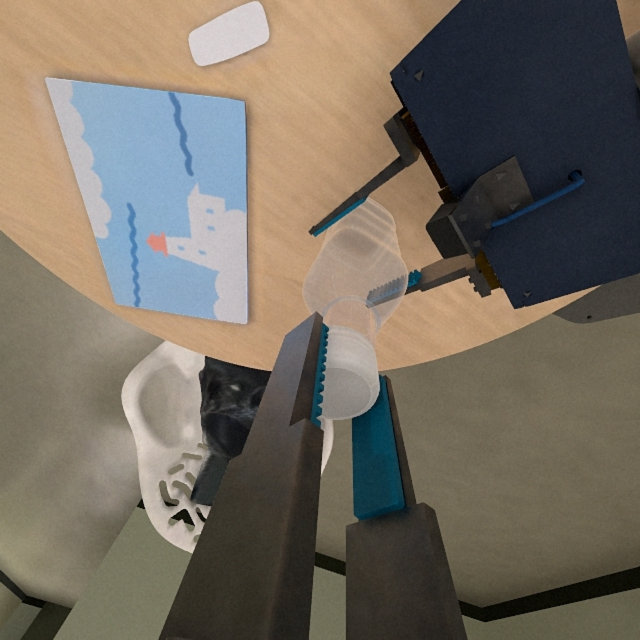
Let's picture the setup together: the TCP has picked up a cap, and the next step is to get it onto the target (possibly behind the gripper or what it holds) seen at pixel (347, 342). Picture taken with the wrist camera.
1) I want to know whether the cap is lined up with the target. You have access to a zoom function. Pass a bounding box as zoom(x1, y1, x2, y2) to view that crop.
zoom(250, 230, 410, 390)
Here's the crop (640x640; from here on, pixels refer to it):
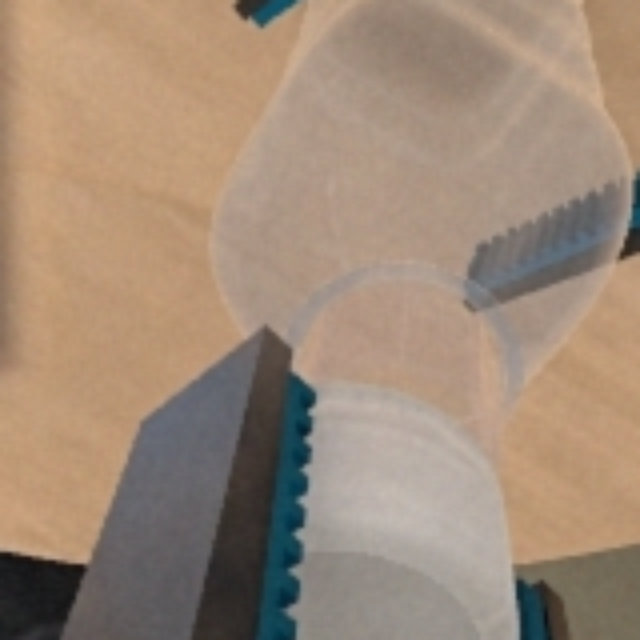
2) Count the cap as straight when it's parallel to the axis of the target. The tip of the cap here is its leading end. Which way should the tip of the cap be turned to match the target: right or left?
Right
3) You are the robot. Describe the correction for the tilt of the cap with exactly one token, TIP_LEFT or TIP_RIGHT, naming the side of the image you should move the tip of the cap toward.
TIP_RIGHT
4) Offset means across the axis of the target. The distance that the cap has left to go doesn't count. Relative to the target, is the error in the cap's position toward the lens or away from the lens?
Toward the lens
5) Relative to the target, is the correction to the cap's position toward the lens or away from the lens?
Away from the lens
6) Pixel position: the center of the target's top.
(389, 449)
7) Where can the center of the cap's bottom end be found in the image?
(342, 497)
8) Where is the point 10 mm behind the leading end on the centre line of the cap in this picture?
(339, 564)
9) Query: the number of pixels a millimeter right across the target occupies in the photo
8.3
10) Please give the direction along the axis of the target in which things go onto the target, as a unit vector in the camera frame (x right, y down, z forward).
[0.14, -0.54, 0.83]
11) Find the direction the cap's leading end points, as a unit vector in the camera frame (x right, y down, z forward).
[0.07, -0.56, 0.83]
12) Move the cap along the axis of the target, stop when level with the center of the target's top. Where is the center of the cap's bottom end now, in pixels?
(357, 397)
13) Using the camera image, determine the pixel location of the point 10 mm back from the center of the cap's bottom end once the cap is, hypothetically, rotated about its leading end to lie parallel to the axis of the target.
(332, 562)
